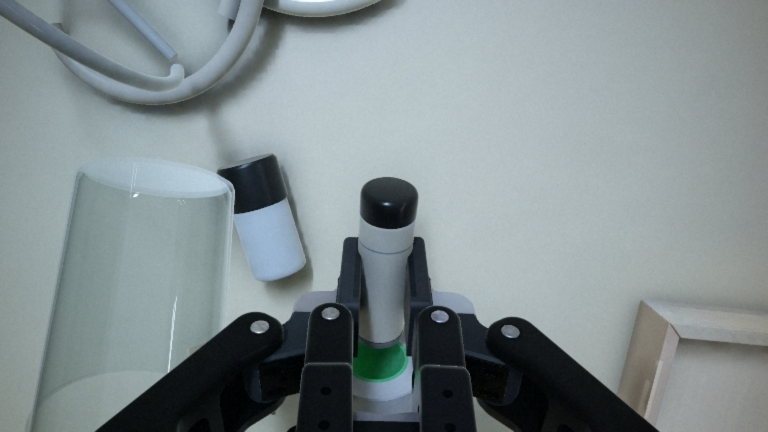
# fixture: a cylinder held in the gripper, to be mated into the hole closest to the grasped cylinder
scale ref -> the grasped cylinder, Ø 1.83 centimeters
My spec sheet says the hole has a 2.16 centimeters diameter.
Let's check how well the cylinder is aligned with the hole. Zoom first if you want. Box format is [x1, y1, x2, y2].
[270, 150, 550, 430]
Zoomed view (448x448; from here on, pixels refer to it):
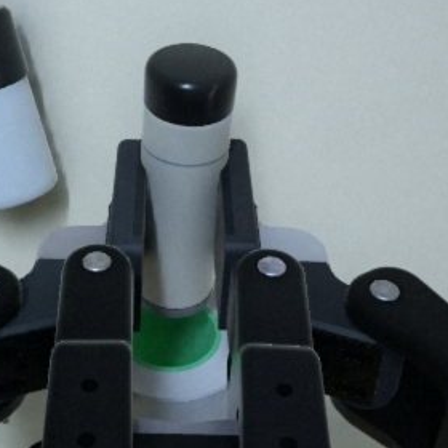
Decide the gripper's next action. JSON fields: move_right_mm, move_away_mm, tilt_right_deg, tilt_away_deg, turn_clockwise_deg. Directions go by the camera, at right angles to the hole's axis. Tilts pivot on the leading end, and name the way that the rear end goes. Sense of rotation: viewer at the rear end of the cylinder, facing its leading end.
{"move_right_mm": -0.3, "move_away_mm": -4.5, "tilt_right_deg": 0, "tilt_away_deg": 1, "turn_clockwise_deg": 0}
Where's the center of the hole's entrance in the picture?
[168, 330]
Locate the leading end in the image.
[173, 290]
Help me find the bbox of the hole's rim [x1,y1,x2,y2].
[121, 297, 215, 367]
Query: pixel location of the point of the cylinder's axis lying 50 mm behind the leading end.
[188, 106]
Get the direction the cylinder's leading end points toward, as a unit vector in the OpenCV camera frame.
[-0.07, 0.84, 0.53]
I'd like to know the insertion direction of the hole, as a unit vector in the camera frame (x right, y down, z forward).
[-0.06, 0.85, 0.52]
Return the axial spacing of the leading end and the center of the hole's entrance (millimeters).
8.5 mm
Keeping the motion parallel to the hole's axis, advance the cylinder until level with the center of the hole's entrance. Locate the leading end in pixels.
[171, 317]
